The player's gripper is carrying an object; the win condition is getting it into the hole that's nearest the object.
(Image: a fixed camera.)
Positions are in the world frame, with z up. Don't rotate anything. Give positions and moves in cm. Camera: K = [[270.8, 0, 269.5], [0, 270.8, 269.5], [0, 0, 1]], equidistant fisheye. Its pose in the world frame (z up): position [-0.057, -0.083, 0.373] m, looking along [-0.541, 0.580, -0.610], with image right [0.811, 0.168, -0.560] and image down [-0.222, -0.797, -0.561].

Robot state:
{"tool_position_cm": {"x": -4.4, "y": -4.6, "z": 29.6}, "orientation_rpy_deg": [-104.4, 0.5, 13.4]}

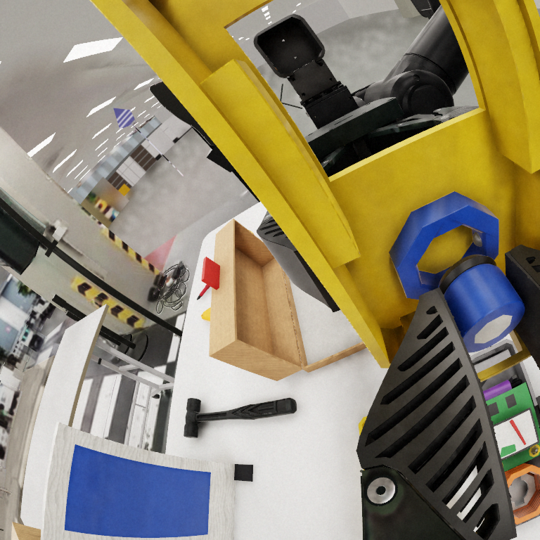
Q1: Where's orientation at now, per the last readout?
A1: [-104.4, 0.5, 13.4]
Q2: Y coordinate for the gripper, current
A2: -4.6
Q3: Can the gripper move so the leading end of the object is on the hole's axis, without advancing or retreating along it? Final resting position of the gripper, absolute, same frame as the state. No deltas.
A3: {"x": -4.6, "y": -4.6, "z": 30.1}
